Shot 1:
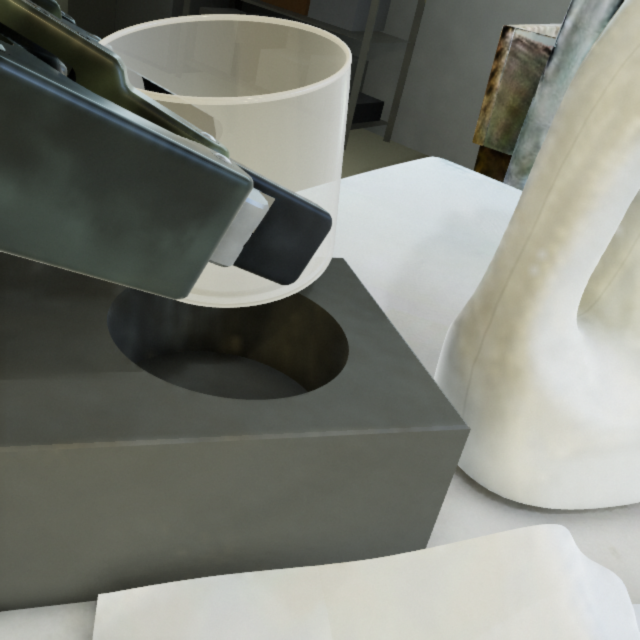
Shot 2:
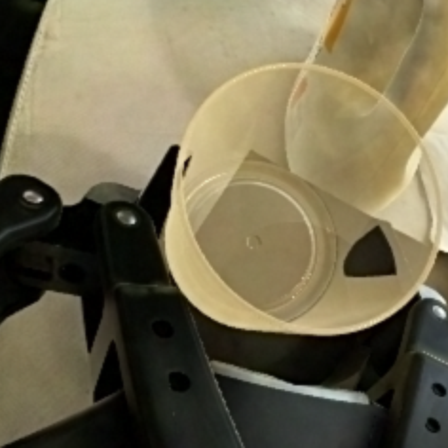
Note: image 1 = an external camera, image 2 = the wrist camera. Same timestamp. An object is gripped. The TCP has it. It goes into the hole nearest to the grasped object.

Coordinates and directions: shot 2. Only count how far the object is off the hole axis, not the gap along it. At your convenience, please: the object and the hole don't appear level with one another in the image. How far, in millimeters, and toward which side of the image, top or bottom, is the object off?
Toward the top, 16.9 mm
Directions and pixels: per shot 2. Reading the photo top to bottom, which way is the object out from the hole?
Toward the top
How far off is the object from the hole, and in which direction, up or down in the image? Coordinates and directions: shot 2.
16.9 mm up
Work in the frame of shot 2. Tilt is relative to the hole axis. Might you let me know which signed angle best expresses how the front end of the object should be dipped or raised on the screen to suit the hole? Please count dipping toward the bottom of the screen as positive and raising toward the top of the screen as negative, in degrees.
+12.6°
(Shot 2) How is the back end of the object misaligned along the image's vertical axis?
Tilted down
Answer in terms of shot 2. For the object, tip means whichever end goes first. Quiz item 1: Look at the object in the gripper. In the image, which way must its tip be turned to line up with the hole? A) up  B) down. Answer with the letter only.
B
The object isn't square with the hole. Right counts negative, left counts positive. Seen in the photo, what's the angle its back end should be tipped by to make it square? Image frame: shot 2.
-1.8°
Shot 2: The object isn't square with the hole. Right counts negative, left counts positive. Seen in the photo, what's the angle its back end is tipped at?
1.8°
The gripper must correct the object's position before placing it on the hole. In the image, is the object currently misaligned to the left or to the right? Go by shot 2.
To the left
